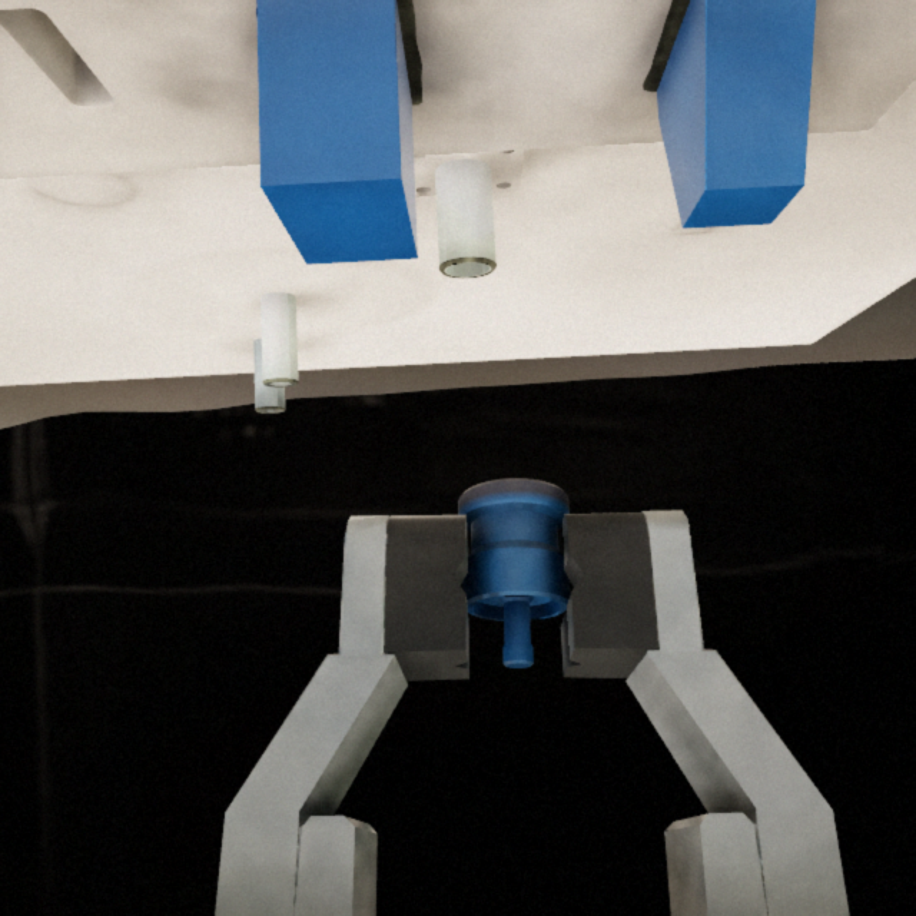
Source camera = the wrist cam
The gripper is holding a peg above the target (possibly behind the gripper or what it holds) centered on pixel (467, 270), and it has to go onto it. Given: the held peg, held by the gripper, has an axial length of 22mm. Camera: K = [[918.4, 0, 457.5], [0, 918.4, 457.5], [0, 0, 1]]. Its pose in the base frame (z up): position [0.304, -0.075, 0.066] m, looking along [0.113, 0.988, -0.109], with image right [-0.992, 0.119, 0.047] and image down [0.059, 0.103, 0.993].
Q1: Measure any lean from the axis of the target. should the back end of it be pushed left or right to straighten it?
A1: right
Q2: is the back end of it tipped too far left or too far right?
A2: left
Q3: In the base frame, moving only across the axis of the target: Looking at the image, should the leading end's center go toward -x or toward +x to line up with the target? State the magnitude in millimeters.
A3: +x, 5.2 mm
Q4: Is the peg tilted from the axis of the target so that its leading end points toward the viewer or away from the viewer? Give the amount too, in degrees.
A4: away, 18°
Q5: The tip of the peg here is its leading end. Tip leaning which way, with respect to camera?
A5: Away from the camera.
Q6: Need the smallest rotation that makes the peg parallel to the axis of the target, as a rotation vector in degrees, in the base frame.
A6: [-18, 0, 0]
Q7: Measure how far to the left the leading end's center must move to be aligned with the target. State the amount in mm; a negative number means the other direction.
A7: 4.6
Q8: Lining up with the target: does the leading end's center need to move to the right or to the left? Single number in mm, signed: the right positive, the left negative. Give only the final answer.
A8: -4.6
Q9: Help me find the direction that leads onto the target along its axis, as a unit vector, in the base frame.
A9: [0.00, 0.00, -1.00]
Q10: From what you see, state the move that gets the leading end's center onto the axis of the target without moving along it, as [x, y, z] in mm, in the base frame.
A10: [5.2, 8.2, 0.0]
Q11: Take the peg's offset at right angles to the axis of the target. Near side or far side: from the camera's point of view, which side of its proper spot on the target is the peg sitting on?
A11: Near side
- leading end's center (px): (513, 498)
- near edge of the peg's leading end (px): (513, 476)
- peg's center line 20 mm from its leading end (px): (517, 649)
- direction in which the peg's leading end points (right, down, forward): [0.00, -0.91, 0.41]
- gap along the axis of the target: 34.0 mm
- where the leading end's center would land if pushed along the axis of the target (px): (499, 248)
